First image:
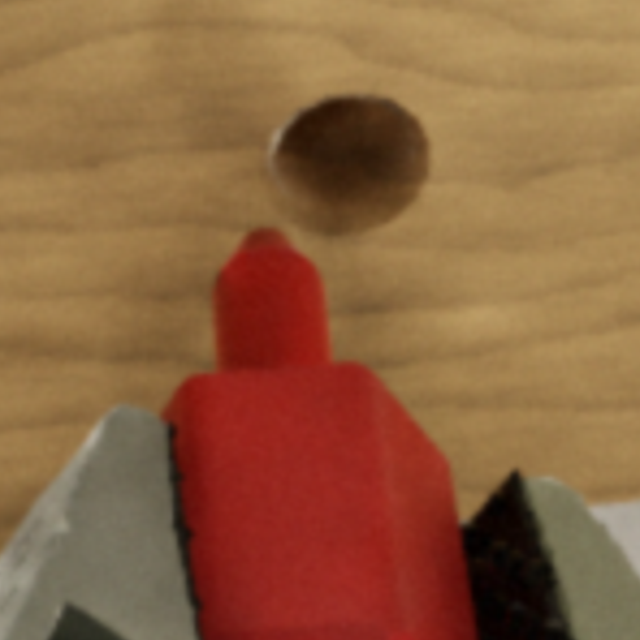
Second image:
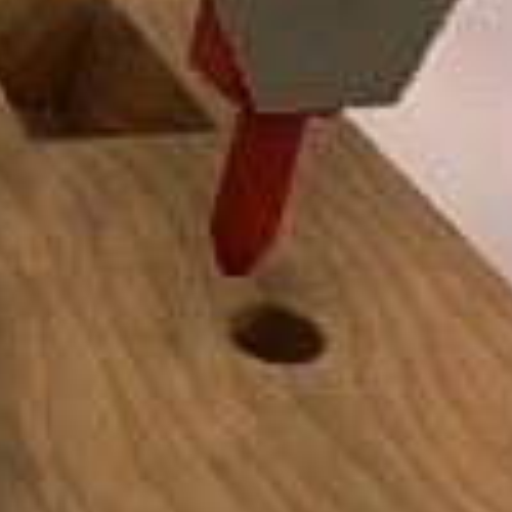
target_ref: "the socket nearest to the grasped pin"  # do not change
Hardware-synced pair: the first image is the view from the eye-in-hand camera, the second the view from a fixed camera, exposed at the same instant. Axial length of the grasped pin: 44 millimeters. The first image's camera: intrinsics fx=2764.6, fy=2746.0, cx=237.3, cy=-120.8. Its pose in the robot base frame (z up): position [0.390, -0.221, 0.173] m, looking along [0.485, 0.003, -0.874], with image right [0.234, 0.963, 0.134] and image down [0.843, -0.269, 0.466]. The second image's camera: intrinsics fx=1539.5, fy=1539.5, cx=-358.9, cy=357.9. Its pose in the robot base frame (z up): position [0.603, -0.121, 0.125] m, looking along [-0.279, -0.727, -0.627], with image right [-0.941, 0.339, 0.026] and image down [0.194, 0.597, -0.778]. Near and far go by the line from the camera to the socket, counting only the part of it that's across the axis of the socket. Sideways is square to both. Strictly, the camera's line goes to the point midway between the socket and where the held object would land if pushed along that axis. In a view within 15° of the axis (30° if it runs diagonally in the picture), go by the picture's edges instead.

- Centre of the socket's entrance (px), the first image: [346, 165]
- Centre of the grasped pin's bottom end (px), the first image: [264, 246]
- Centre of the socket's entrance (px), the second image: [272, 333]
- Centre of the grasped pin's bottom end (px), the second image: [232, 272]
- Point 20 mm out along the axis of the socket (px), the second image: [330, 172]
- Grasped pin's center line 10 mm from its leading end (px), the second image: [254, 189]
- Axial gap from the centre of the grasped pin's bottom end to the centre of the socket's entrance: 3.9 mm
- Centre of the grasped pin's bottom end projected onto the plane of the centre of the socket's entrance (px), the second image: [223, 301]
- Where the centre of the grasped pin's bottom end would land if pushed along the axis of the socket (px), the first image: [256, 211]
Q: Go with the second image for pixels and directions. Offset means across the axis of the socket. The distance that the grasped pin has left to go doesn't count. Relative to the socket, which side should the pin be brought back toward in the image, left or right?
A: Right
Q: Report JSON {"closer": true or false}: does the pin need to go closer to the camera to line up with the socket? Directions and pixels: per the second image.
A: {"closer": true}
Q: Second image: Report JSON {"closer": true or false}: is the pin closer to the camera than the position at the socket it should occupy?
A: {"closer": false}
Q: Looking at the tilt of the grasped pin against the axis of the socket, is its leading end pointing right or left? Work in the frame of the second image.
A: Right
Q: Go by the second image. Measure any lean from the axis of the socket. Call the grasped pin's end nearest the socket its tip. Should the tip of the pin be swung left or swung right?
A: It should be swung left.
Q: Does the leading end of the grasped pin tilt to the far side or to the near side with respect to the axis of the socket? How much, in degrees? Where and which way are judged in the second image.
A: 4° to the near side
